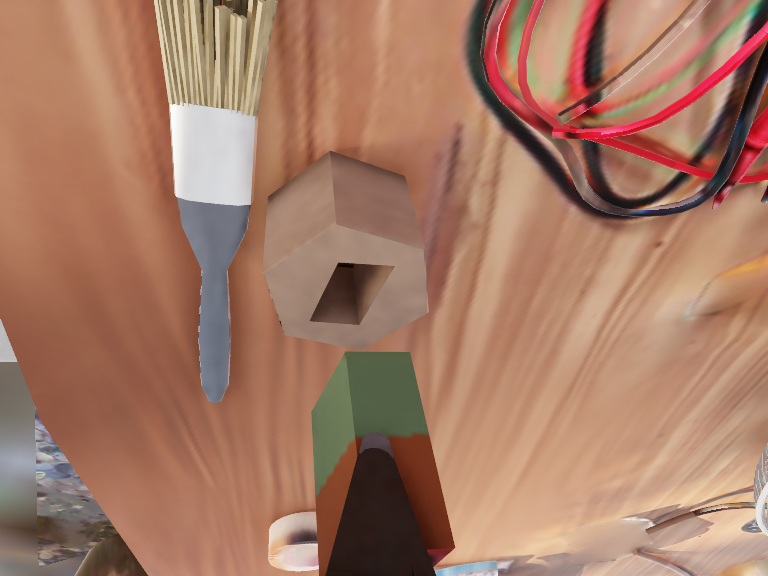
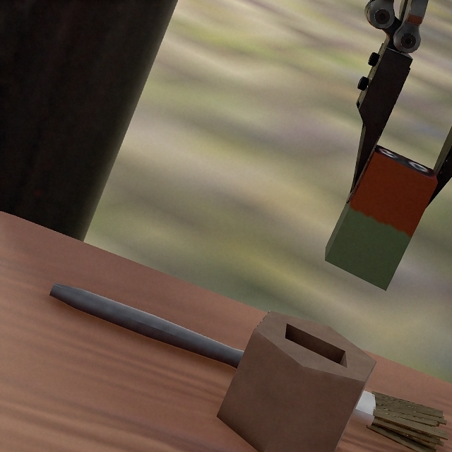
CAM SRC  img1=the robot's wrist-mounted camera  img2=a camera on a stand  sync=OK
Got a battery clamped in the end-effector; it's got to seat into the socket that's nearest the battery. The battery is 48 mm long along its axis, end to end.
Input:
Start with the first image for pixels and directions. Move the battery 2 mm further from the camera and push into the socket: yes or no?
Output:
Yes. It's already straight, so go ahead.

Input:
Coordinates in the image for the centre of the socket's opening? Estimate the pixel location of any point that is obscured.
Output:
x=350, y=294

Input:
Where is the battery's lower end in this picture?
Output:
x=358, y=382

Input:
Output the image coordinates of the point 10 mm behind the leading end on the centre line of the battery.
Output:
x=362, y=415

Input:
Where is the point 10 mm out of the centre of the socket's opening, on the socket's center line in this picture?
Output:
x=353, y=317

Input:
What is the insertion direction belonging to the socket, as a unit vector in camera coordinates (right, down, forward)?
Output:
[-0.12, -0.68, 0.72]

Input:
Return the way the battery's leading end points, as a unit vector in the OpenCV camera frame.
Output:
[-0.13, -0.67, 0.73]

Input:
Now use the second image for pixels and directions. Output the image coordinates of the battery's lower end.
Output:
x=355, y=269

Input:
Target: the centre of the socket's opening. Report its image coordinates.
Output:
x=316, y=345

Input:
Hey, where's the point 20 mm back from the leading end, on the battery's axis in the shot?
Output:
x=376, y=224

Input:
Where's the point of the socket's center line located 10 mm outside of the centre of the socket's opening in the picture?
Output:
x=326, y=323

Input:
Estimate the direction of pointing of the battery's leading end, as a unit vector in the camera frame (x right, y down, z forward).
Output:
[-0.38, 0.87, 0.32]

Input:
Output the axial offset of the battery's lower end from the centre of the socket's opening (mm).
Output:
35

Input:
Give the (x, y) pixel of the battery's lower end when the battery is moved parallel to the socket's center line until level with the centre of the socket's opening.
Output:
x=320, y=346

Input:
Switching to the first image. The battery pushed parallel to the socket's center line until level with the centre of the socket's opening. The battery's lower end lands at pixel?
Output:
x=349, y=290

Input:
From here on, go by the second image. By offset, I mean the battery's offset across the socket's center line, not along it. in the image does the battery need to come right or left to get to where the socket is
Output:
left

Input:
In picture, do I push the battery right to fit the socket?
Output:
No

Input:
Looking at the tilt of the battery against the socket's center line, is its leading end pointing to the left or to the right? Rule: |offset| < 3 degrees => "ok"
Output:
ok
